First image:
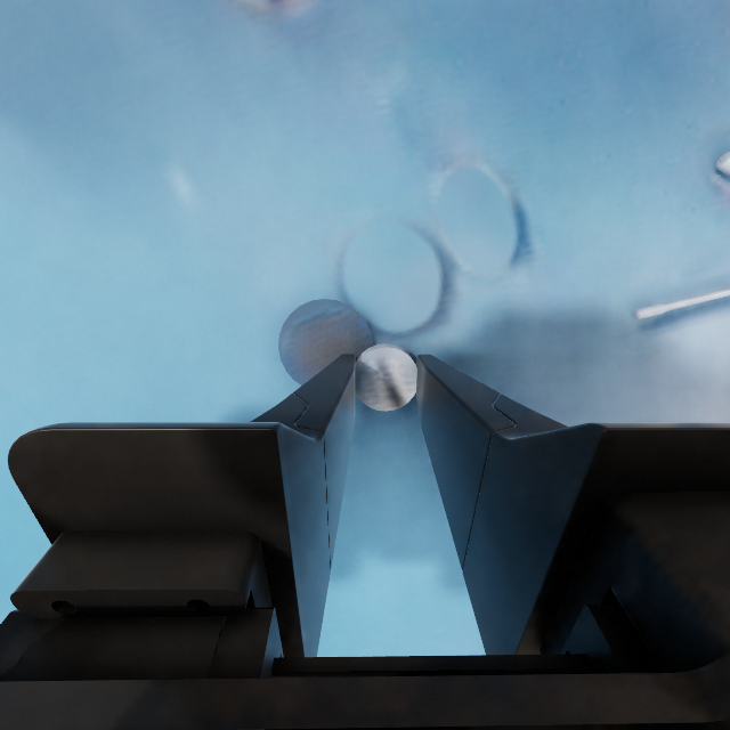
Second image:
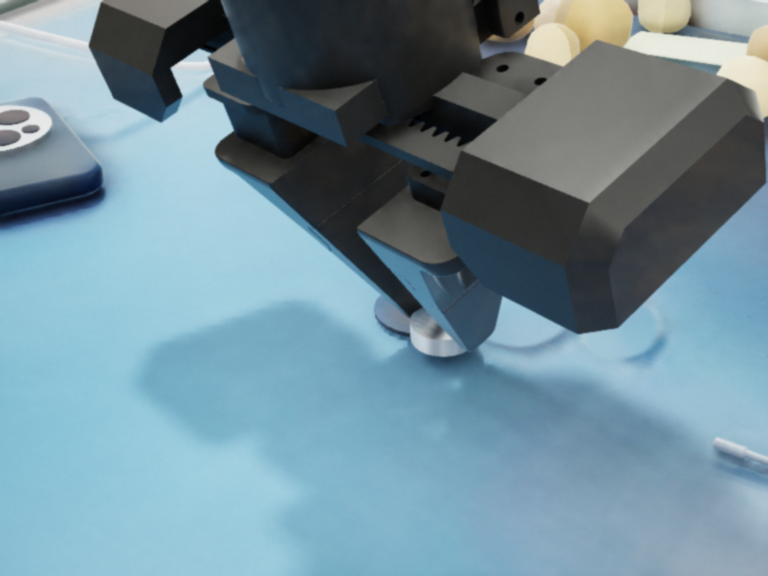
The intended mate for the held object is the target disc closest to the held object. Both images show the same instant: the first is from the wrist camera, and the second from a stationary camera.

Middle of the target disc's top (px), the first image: [326, 346]
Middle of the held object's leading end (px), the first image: [384, 374]
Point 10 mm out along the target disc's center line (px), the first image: [323, 351]
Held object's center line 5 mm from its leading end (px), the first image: [385, 379]
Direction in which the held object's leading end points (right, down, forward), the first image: [-0.02, -0.23, 0.97]
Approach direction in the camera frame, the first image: [-0.03, -0.18, 0.98]
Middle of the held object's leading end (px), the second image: [444, 336]
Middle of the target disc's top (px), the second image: [422, 307]
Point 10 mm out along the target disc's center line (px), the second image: [422, 279]
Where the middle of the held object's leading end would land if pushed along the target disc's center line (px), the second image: [444, 342]
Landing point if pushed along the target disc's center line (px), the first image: [383, 373]

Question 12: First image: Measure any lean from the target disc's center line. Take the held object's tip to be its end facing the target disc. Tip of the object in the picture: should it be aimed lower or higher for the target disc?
lower

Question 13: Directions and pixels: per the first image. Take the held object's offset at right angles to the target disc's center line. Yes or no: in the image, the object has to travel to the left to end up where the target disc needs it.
Yes

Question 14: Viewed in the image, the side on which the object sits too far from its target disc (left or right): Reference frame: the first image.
Right

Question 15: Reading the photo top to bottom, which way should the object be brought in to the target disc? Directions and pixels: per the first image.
Toward the top

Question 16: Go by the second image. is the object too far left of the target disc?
no
